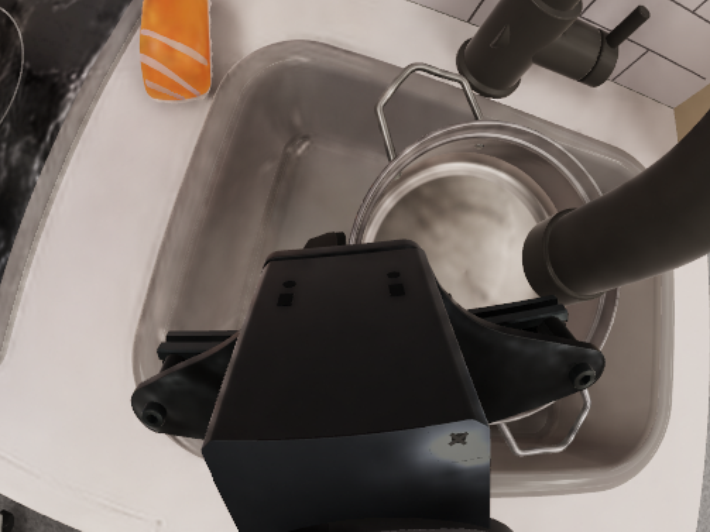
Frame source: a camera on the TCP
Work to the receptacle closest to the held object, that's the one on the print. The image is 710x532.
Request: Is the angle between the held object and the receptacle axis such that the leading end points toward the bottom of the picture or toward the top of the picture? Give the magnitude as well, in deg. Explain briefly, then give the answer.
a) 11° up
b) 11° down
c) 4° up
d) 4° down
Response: Leading end at x=464, y=271
30 mm back along its center line: x=502, y=273
If it were straight, that would be at x=502, y=254
The difference has a component of 17.3 px toward the bottom of the picture
At about 3.11 px/mm, that's 17.3 / 3.11 = 5.6 mm
Its rear end leans asin(5.6 / 30) = 11° that way, so its leading end points toward the top of the picture
Answer: a
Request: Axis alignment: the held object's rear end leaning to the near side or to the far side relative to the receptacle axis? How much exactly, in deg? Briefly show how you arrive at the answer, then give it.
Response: Leading end at x=464, y=271
30 mm back along its center line: x=502, y=273
If it were straight, that would be at x=502, y=254
The difference has a component of 6.1 px to the near side
At about 2.72 px/mm, that's 6.1 / 2.72 = 2.2 mm
Its rear end leans asin(2.2 / 30) = 4° that way, so its leading end points to the far side
Answer: Near side, 4°
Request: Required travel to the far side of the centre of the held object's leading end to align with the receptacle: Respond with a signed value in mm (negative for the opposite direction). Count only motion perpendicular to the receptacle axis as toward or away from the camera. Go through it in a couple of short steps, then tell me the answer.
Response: Leading end at x=464, y=271, receptacle at x=471, y=278
Gap along the axis ≈ 18.5 mm
Pushed straight in, it lands at x=445, y=279
Its miss has a component of 23.7 px to the near side
Scale that way ≈ 2.21 px/mm
Offset = 23.7 / 2.21 = 10.7 mm
Answer: 10.7
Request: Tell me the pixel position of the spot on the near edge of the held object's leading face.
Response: x=358, y=309
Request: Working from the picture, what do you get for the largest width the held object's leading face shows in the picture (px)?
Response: 219 px
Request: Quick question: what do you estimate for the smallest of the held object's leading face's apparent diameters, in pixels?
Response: 204 px
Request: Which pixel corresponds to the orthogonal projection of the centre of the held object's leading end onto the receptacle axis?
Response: x=491, y=270
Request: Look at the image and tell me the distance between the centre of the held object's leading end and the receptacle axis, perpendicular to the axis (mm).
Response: 11.3 mm
